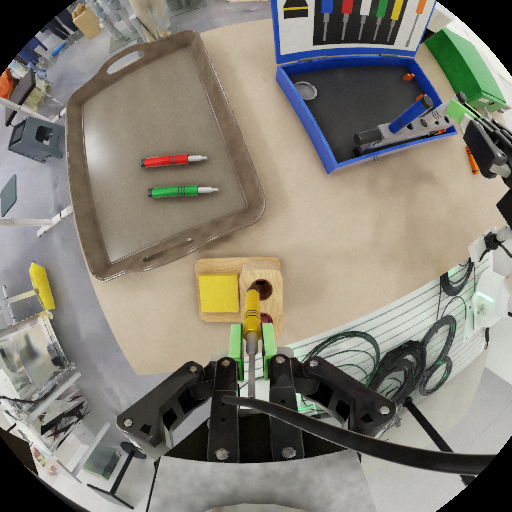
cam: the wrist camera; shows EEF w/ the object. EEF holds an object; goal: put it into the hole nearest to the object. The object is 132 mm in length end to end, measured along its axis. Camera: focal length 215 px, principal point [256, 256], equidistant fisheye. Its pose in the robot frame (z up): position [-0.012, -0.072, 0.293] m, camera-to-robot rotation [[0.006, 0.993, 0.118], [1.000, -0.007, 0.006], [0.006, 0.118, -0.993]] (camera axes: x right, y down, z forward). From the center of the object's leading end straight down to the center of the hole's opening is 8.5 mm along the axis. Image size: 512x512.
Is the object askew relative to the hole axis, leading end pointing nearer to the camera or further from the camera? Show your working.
If it were straight, the object would be seen about 16° from end-on
It's seen about 25° from end-on
Its back end leans 25 - 16 = 9° further from the camera, so its leading end points nearer to the camera
Answer: nearer
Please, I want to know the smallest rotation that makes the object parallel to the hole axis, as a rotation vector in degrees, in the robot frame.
[0, -9, 0]
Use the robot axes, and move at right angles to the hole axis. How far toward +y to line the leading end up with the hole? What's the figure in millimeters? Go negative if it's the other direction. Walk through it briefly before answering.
Move to the right ≈ 9.1 mm, along [-0.03, 1.00, 0.00]
Move further from the camera ≈ 0.4 mm, along [1.00, 0.03, 0.00]
y: 9.1 × 1.0 + 0.4 × 0.03 = 9.1 mm
Answer: 9.1
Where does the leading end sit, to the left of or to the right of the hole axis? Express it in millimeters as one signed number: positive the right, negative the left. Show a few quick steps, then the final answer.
Leading end at [252, 292], hole at [261, 289]
Gap along the axis ≈ 8.5 mm
Pushed straight in, it lands at [252, 289]
Its miss has a component of 8.6 px to the left
Scale that way ≈ 0.94 px/mm
Offset = 8.6 / 0.94 = 9.1 mm
Answer: -9.1
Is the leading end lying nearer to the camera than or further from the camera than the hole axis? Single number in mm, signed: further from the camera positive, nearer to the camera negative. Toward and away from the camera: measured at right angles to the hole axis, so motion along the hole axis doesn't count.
-0.4
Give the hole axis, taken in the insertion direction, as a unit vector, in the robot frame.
[0.00, 0.00, -1.00]
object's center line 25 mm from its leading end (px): [252, 303]
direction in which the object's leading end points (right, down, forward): [-0.01, -0.27, 0.96]
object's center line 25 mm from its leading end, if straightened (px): [252, 299]
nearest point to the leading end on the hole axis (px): [261, 292]
